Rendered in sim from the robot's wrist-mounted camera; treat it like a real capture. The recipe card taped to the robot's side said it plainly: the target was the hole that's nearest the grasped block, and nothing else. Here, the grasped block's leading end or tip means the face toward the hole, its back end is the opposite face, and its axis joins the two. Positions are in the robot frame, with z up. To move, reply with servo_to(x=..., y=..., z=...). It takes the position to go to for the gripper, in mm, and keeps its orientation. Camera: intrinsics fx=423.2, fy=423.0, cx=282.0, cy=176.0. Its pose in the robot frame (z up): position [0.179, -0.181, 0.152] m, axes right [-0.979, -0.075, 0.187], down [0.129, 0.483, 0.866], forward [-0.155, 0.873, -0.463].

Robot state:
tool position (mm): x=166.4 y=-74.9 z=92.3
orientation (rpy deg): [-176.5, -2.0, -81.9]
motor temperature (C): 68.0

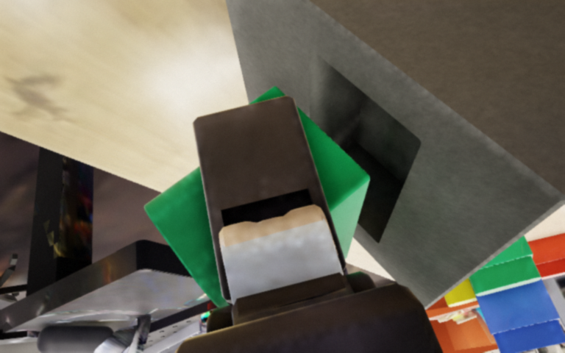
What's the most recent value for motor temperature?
68.0 C

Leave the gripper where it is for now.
servo_to(x=166.4, y=-74.9, z=92.3)

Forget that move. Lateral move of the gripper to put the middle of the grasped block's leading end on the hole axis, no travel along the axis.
servo_to(x=166.3, y=-71.8, z=91.7)
